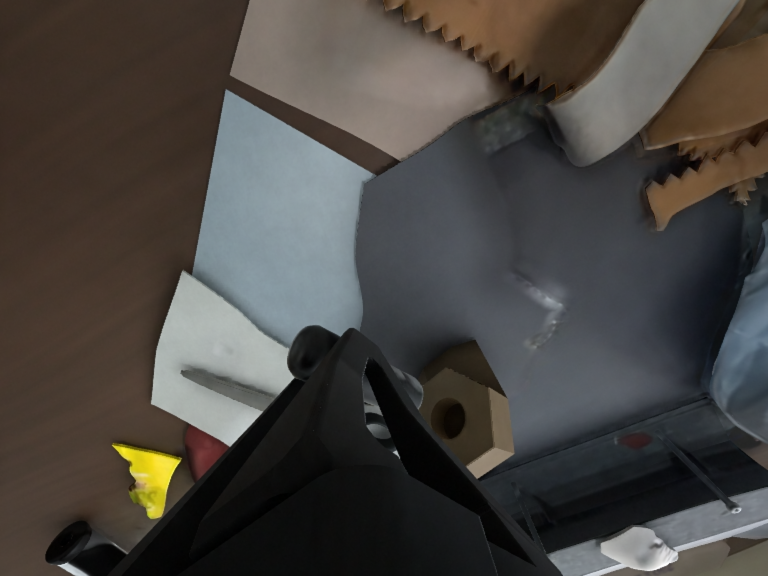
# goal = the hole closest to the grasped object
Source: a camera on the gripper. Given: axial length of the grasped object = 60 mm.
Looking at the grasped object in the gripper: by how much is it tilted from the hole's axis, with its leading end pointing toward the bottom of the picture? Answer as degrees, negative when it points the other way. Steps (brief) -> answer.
Leading end at (411, 398)
50 mm back along its center line: (322, 359)
If it were straight, that would be at (325, 364)
The difference has a component of 3.5 px toward the top of the picture
At about 3.16 px/mm, that's 3.5 / 3.16 = 1.1 mm
Its back end leans asin(1.1 / 50) = 1° that way, so its leading end points toward the bottom of the picture
Answer: 1
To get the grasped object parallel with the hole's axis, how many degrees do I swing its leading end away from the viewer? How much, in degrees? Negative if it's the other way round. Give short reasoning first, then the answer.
Leading end at (411, 398)
50 mm back along its center line: (322, 359)
If it were straight, that would be at (325, 364)
The difference has a component of 5.2 px away from the viewer
At about 1.89 px/mm, that's 5.2 / 1.89 = 2.8 mm
Its back end leans asin(2.8 / 50) = 3° that way, so its leading end points toward the viewer
Answer: 3
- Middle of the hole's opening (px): (447, 417)
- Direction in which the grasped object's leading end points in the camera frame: [0.64, 0.47, 0.61]
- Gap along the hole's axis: 30.3 mm
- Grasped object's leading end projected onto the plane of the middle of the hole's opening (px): (445, 412)
